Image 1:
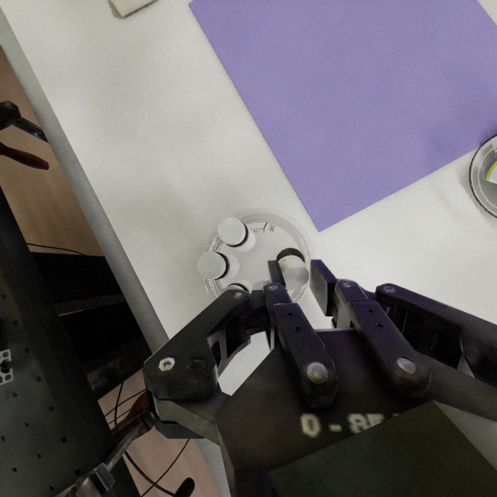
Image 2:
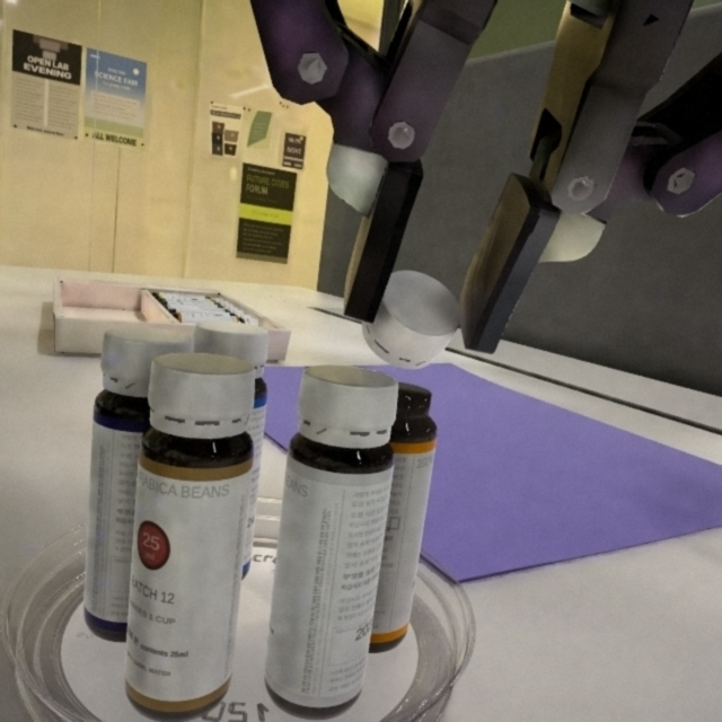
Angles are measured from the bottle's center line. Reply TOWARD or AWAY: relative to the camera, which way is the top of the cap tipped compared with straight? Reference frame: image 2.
TOWARD
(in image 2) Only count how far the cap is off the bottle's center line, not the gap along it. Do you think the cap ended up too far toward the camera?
Yes
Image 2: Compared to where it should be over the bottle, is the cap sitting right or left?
left
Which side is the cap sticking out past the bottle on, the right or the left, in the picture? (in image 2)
left
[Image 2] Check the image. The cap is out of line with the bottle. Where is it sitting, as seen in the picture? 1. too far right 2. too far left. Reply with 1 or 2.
2
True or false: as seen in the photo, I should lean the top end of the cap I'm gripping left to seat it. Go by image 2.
True
